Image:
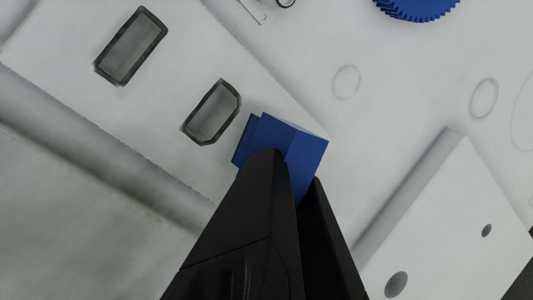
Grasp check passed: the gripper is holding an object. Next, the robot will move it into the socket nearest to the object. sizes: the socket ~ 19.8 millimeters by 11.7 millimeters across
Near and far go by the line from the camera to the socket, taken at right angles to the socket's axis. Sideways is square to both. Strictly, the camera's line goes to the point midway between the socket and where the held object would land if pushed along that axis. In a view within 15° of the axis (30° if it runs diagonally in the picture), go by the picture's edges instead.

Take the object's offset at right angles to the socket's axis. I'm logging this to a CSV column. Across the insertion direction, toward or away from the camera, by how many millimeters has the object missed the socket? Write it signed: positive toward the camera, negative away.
-2.4

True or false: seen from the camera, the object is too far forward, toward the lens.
False

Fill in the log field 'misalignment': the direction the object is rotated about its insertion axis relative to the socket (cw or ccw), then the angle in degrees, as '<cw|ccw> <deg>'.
ccw 18

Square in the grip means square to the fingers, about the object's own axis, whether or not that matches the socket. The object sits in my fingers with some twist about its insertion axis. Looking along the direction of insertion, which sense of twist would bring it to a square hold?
Clockwise

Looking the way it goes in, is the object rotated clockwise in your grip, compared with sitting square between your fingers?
No
